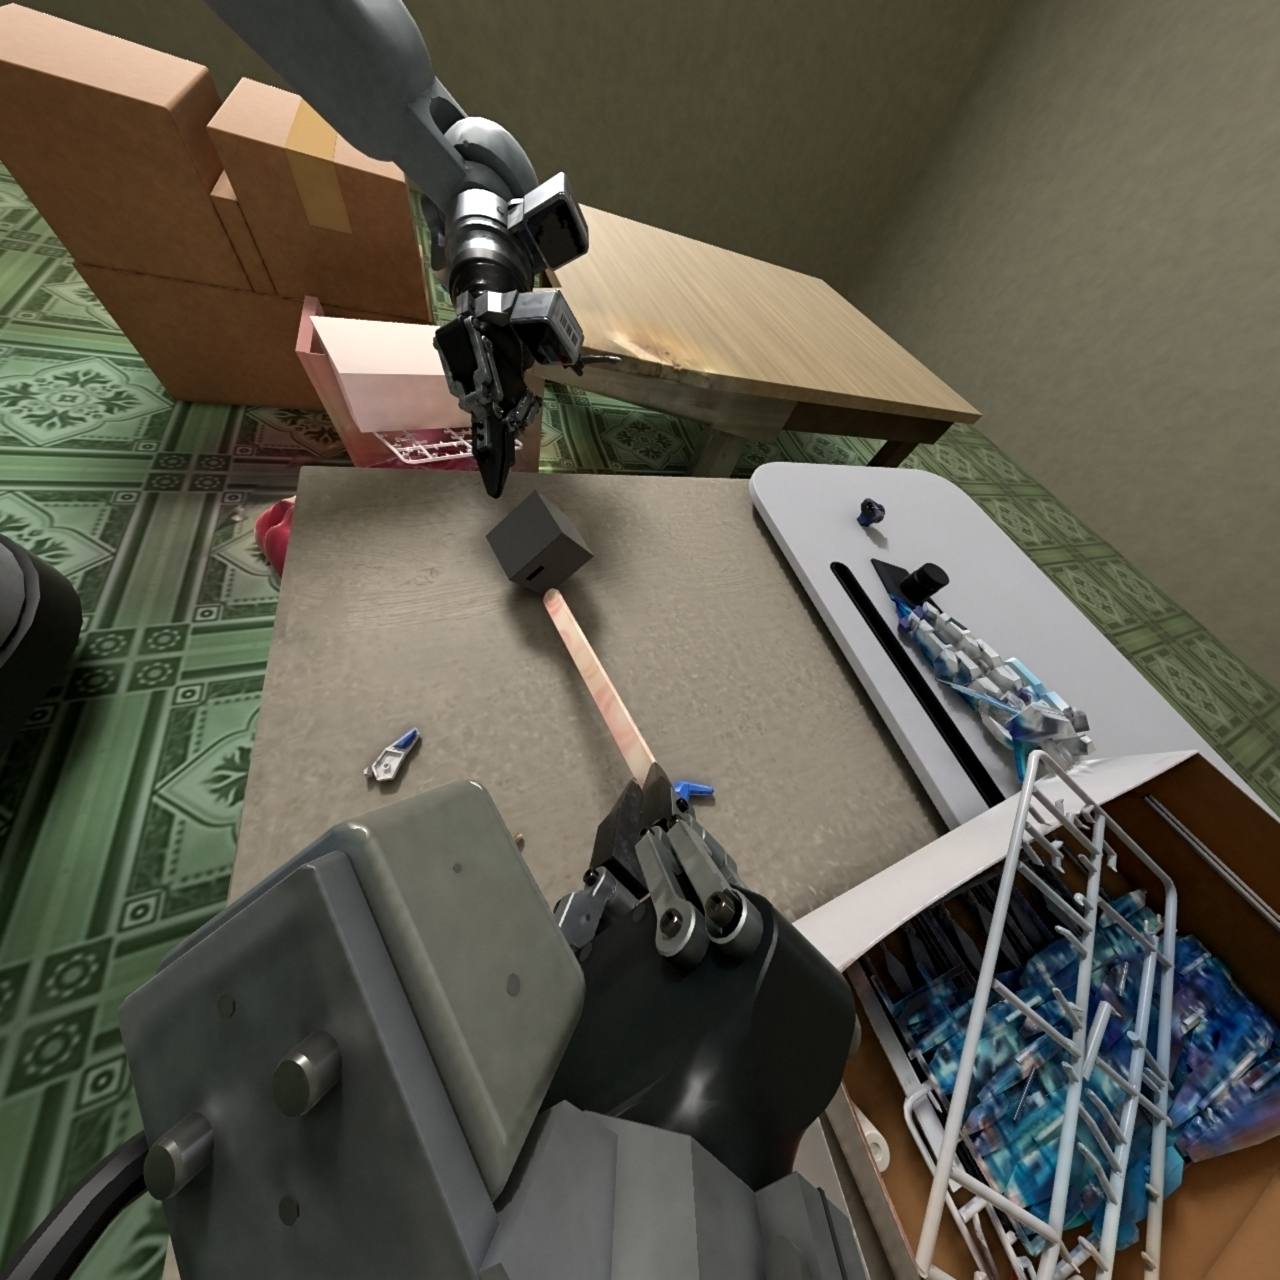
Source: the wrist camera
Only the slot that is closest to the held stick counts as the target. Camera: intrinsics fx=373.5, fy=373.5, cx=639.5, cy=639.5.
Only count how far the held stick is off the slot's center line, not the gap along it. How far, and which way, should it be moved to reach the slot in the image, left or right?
2 mm left
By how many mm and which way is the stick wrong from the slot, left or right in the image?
2 mm right
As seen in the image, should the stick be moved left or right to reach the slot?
Left
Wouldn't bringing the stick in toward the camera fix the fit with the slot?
Yes
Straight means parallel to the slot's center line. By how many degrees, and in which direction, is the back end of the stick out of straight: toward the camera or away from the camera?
15.6°, toward the camera
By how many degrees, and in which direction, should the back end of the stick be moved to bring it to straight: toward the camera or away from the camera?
15.6°, away from the camera
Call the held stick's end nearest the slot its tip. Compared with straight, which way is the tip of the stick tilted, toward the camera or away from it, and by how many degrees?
Away from the camera, 15.6°
